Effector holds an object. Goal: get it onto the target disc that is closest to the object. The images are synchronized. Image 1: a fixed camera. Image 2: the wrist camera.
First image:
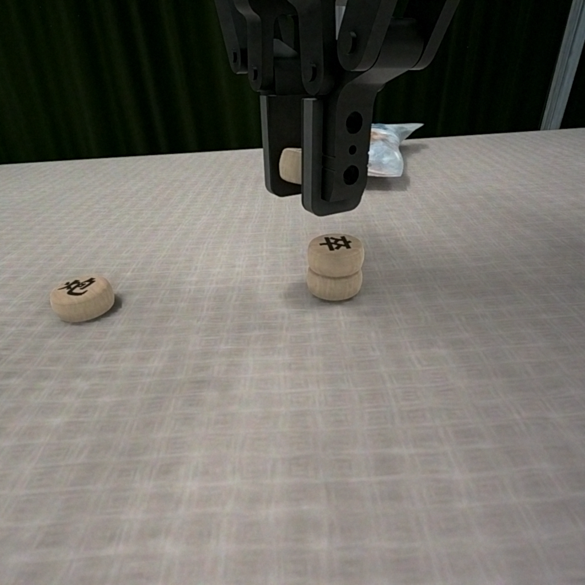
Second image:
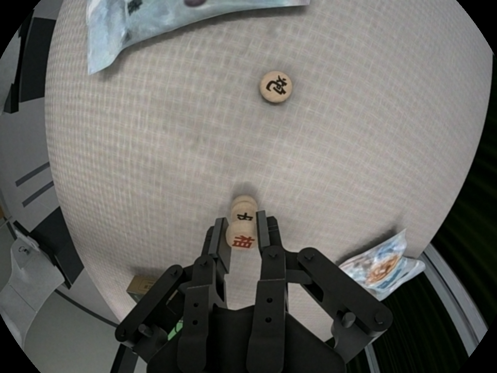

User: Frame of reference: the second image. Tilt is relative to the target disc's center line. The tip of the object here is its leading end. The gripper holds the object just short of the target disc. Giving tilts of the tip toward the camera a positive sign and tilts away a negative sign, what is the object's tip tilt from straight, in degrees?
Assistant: +11°

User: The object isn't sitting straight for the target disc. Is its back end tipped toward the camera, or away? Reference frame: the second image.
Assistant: Away

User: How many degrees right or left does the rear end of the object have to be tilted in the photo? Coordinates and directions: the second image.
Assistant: 5° left.

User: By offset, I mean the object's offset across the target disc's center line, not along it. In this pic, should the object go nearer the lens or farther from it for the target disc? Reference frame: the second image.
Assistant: Farther

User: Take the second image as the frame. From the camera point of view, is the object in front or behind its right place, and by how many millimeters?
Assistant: In front, 10.8 mm

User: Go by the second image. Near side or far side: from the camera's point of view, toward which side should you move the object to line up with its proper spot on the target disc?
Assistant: Far side
